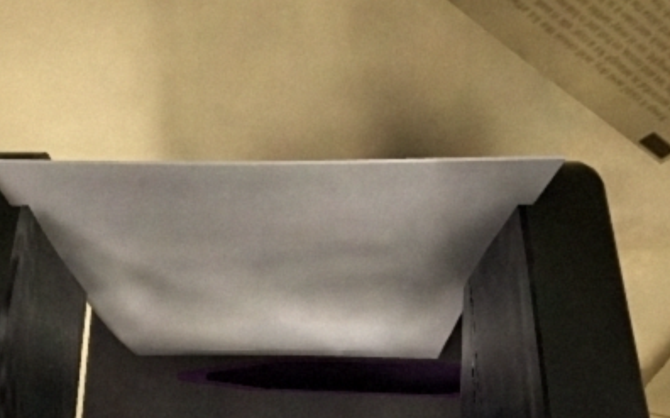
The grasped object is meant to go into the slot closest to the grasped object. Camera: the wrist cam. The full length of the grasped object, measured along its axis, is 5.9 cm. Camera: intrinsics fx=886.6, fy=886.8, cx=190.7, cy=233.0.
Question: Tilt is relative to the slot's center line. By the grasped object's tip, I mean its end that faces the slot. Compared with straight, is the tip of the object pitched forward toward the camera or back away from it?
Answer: The tip is pitched back away from the camera.

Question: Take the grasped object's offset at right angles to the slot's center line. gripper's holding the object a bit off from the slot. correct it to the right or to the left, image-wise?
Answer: to the right

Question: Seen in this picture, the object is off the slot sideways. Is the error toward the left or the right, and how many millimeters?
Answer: Toward the left, 9.6 mm

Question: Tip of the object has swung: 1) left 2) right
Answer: 2

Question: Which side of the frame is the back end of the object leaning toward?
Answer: Left

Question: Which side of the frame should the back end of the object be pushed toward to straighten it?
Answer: Right
